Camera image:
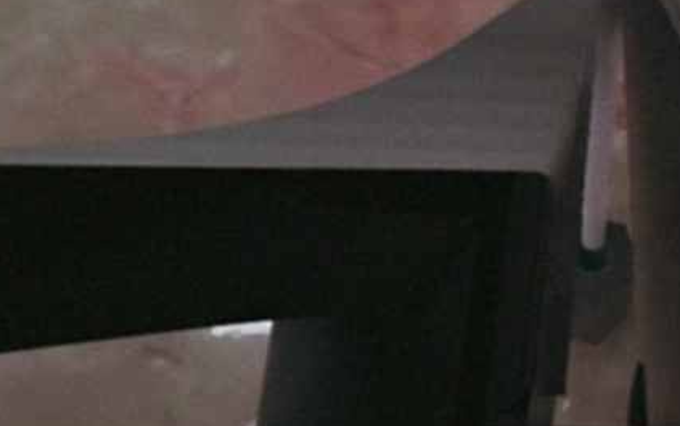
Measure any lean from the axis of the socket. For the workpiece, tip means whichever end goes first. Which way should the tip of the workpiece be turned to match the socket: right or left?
Left

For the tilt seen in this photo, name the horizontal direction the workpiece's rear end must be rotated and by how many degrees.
Right, 2°

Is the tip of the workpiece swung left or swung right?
It's swung right.

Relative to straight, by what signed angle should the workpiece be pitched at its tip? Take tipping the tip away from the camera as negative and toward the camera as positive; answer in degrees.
-10°

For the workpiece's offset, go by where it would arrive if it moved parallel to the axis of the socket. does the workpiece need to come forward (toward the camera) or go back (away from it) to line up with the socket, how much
forward, 1.8 mm

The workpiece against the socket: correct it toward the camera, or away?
toward the camera

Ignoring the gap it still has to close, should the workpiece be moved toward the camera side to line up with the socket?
Yes
